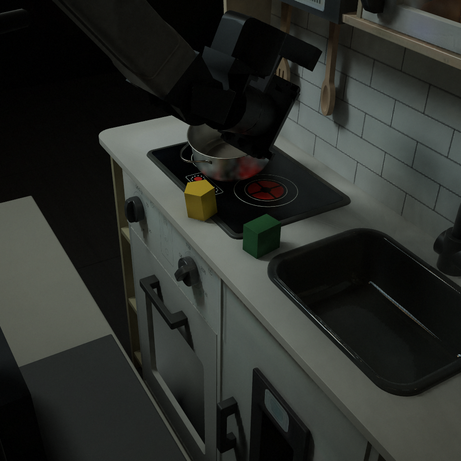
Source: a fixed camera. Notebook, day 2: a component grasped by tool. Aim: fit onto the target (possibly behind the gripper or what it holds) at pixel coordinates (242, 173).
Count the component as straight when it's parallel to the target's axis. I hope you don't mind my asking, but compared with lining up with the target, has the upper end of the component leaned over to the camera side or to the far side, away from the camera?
Camera side

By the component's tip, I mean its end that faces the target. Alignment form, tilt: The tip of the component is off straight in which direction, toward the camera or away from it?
The tip is off straight by 12° away from the camera.

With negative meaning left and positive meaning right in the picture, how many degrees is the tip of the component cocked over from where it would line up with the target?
5°

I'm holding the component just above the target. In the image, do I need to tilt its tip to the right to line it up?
No

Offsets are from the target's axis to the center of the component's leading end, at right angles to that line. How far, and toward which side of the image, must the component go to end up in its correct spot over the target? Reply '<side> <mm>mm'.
right 14.6mm

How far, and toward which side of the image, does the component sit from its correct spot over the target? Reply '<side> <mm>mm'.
left 14.6mm
